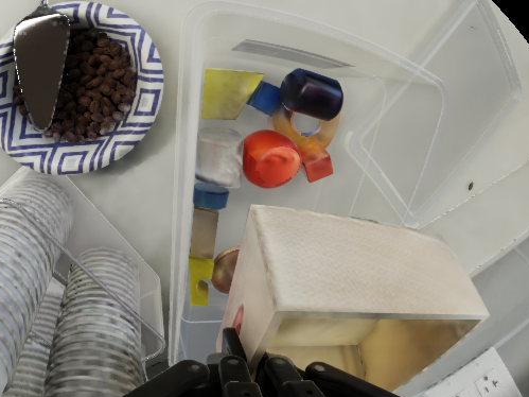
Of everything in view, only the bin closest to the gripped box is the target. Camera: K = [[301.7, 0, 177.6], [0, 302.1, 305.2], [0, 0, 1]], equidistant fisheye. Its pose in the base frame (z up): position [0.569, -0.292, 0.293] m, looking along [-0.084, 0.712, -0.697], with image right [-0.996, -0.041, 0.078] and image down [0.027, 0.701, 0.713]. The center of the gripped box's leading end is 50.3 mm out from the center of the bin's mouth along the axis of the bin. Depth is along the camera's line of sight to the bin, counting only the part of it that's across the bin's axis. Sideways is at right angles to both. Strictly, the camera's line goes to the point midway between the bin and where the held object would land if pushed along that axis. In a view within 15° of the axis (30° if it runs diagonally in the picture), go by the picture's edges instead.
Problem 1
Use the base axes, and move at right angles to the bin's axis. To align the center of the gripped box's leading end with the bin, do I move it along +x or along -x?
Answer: -x
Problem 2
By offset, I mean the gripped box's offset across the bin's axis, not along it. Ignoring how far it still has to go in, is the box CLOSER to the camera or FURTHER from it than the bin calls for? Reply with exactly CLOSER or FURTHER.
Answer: CLOSER
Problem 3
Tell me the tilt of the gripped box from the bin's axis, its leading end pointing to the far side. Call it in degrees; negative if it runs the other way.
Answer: -2.7
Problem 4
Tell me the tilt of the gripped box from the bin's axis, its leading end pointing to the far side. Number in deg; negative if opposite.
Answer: -2.7
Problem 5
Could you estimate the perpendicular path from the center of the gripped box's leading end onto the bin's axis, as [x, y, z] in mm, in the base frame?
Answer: [-2.8, 0.0, 0.0]
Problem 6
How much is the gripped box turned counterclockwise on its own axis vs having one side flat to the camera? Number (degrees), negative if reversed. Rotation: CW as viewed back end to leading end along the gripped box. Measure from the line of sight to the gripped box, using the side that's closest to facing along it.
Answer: -34.7
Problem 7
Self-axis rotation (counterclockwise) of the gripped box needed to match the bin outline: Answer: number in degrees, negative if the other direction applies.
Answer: -1.3
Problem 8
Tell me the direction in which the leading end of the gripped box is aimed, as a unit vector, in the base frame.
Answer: [-0.09, -0.14, -0.99]
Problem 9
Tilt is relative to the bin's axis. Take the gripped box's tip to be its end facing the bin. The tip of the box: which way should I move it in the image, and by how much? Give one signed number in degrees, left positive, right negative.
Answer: 9.2°
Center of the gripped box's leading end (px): [324, 295]
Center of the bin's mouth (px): [301, 251]
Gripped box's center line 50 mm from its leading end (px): [344, 362]
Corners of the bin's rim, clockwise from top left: [198, 9], [446, 92], [325, 358], [175, 370]
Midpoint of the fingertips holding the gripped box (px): [235, 343]
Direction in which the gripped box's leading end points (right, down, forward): [0.01, -0.81, 0.59]
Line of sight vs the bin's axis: 43.8°
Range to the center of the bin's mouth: 24.6 cm
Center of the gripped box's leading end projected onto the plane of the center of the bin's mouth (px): [298, 251]
